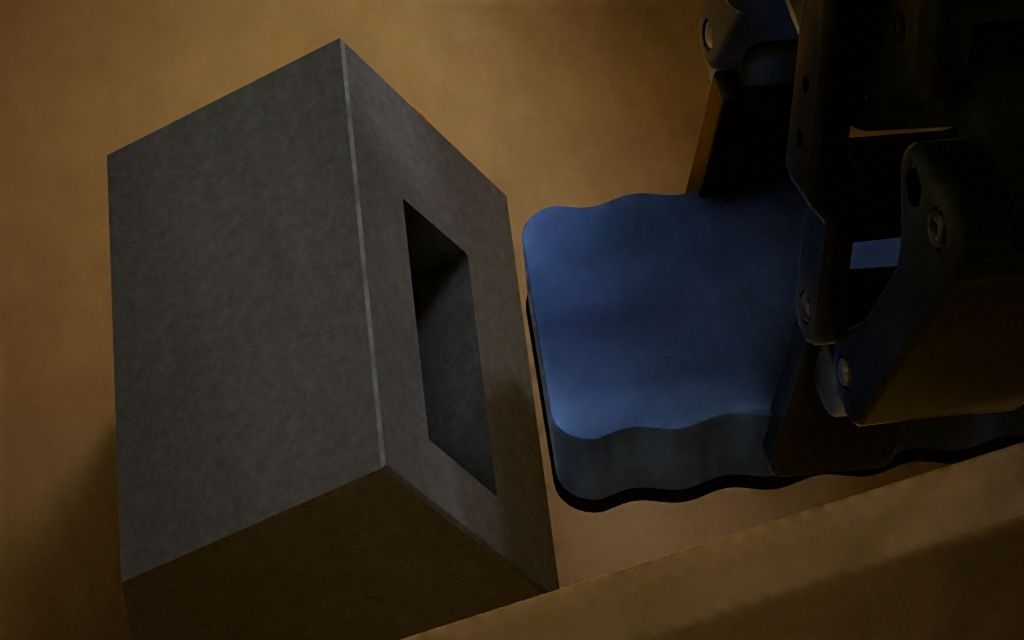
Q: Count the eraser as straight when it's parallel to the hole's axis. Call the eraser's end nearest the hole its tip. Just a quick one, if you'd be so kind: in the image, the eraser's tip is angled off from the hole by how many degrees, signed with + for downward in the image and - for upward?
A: -16°

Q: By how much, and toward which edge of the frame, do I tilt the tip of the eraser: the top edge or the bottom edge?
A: 16° toward the bottom edge

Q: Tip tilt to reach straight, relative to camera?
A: 23° away from the camera.

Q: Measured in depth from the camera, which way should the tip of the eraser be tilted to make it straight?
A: Away from the camera

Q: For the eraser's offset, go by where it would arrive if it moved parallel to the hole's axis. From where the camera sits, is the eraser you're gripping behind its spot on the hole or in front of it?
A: In front

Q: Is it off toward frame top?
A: No
